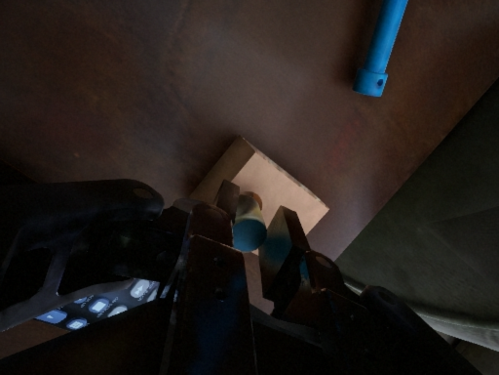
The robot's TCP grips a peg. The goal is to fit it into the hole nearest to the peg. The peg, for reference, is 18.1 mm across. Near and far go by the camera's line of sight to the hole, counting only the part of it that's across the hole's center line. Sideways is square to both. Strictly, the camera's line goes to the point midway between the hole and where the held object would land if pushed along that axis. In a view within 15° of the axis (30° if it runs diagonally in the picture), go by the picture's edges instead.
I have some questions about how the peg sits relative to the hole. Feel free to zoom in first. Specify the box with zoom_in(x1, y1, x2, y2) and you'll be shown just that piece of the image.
zoom_in(190, 150, 300, 260)
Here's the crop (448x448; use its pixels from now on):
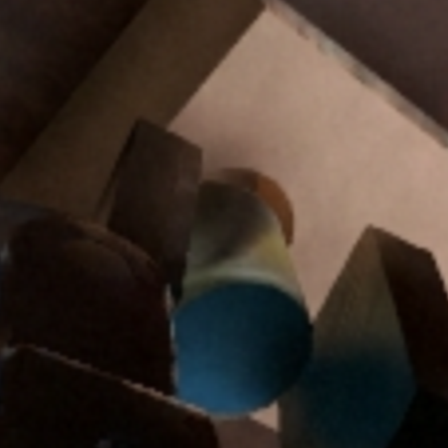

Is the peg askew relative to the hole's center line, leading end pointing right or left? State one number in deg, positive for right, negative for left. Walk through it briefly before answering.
Leading end at (201, 247)
10 mm back along its center line: (214, 302)
If it were straight, that would be at (233, 298)
The difference has a component of 18.2 px left
At about 9.59 px/mm, that's 18.2 / 9.59 = 1.9 mm
Its rear end leans asin(1.9 / 10) = 11° that way, so its leading end points right
Answer: 11

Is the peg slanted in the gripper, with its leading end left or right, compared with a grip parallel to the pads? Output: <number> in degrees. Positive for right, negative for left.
-14

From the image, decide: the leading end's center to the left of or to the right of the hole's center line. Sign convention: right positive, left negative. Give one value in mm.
-1.9

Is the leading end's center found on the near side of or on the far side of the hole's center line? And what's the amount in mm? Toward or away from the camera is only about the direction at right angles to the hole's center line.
2.7 mm to the near side

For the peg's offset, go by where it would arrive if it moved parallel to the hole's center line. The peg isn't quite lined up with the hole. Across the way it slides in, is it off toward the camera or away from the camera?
toward
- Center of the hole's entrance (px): (217, 241)
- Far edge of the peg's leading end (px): (236, 304)
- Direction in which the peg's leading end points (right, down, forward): [-0.16, -0.50, 0.85]
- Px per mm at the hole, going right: 8.8
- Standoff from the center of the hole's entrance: 2.7 mm
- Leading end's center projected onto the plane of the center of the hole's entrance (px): (193, 235)
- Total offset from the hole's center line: 3.3 mm
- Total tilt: 12 degrees
